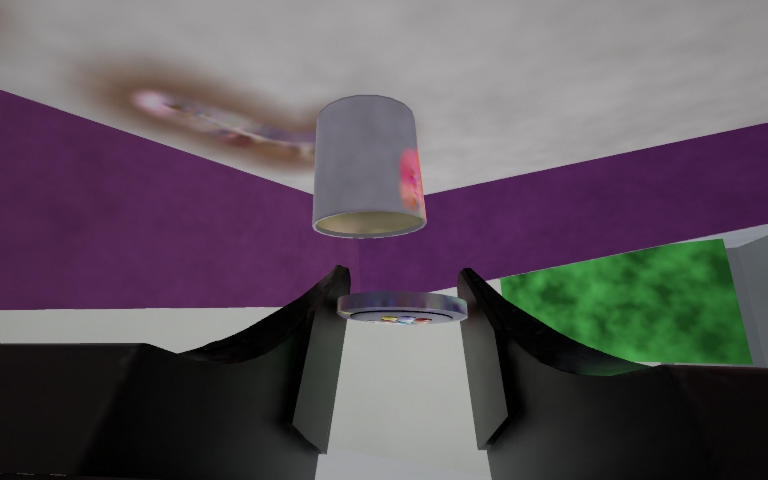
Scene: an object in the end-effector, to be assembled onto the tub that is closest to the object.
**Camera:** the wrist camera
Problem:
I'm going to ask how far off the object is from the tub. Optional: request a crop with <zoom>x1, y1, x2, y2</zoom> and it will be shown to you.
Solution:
<zoom>260, 150, 500, 390</zoom>
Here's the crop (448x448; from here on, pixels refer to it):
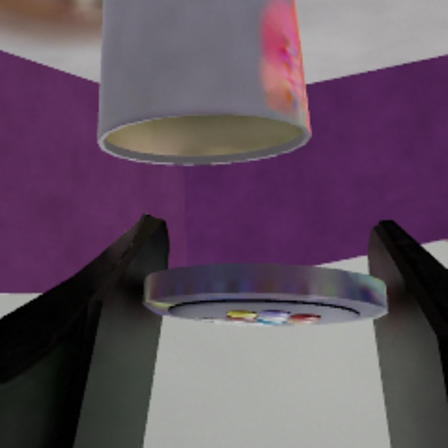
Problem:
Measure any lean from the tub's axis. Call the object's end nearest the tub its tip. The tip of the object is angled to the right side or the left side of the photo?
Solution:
It is angled to the right side.
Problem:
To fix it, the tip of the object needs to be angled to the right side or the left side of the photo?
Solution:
It needs to be angled to the left side.
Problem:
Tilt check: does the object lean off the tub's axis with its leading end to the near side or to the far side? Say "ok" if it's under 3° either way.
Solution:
far side
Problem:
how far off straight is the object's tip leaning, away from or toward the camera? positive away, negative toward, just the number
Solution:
+8°
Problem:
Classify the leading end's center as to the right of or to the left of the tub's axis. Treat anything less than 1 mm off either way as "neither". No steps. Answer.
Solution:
right
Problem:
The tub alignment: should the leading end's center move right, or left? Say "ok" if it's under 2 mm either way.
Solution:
left
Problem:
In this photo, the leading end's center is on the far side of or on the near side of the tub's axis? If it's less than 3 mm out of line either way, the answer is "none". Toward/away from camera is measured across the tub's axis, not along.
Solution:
none
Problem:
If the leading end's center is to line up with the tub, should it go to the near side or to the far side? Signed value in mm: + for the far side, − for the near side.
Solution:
-0.1
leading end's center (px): x=263, y=286
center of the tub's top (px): x=205, y=143
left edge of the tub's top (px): x=137, y=146
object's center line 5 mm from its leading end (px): x=263, y=312
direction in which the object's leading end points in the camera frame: [0.03, -0.94, 0.33]
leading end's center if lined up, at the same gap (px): x=210, y=289
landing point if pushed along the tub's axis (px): x=256, y=141
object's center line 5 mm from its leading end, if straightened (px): x=265, y=312
